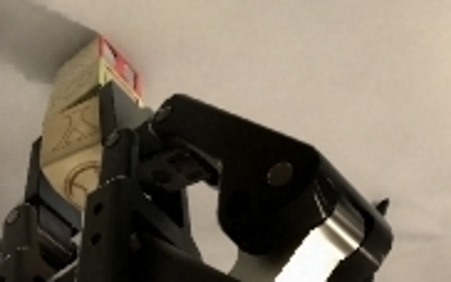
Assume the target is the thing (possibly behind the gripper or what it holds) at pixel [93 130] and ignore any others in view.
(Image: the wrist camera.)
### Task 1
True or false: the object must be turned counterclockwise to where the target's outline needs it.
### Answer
True

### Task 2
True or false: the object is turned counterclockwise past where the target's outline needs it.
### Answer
False

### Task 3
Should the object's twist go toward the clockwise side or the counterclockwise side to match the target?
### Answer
counterclockwise

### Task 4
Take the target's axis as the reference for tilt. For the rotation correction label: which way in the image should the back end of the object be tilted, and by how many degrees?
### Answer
Left, 4°

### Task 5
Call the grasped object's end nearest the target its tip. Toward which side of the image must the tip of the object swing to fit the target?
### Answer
Right

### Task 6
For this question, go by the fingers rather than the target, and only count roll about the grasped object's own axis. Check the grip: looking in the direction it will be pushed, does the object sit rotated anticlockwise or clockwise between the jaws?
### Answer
It sits rotated clockwise between the jaws.
